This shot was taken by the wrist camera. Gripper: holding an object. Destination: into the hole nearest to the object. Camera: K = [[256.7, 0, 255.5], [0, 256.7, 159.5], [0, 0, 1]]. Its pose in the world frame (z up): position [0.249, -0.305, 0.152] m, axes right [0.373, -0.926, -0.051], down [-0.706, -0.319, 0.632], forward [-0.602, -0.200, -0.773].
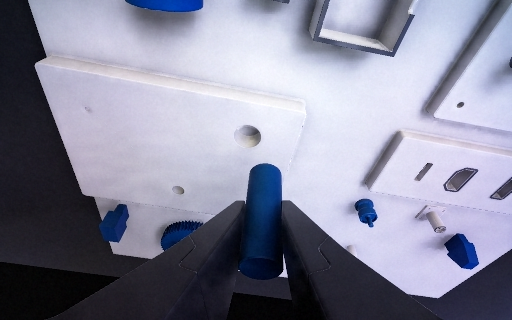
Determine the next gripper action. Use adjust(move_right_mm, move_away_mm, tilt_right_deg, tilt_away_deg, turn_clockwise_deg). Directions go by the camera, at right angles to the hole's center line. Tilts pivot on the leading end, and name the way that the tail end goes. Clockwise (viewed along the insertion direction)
adjust(-11.7, 3.4, 1, 0, 0)

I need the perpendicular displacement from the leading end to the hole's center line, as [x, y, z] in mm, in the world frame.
[-6.8, 10.1, 0.0]

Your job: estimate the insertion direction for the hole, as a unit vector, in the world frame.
[0.00, 0.00, -1.00]

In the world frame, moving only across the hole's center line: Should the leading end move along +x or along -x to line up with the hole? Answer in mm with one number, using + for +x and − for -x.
-6.8
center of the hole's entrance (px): [247, 137]
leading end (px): [265, 174]
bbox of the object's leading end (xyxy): [249, 162, 281, 186]
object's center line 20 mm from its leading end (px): [263, 205]
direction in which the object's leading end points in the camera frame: [0.06, -0.63, 0.77]
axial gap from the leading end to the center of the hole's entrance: 36.8 mm
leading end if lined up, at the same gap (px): [241, 177]
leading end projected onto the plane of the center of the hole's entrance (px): [266, 134]
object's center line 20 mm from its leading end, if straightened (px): [264, 205]
